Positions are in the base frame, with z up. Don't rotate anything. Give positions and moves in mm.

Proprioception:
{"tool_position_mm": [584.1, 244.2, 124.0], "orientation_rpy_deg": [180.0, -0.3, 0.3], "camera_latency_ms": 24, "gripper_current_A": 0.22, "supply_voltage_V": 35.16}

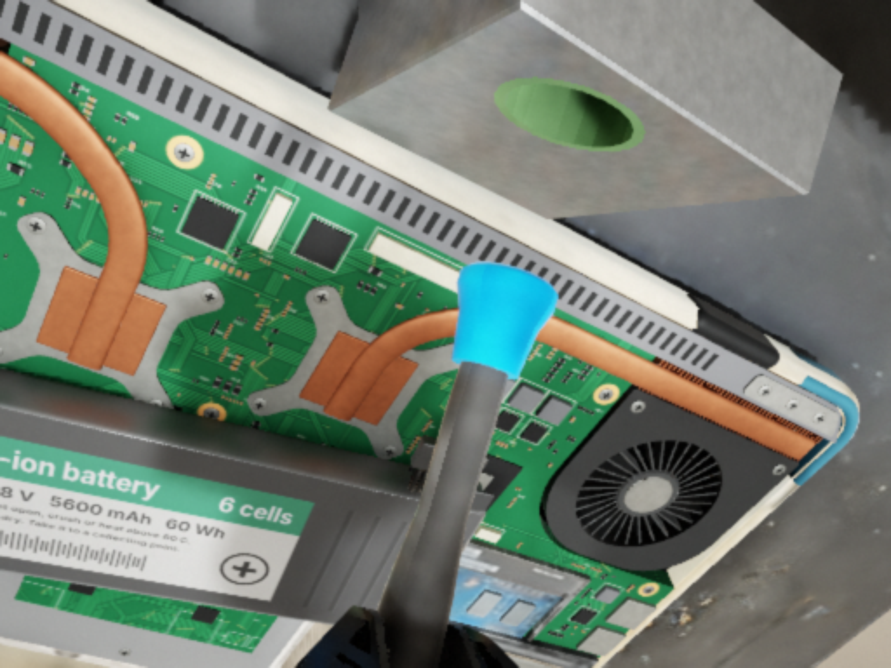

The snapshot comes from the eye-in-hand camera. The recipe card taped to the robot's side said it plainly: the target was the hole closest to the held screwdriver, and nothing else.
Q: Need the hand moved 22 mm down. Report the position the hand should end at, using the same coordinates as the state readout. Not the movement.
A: [584.1, 244.2, 102.0]
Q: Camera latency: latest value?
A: 24 ms
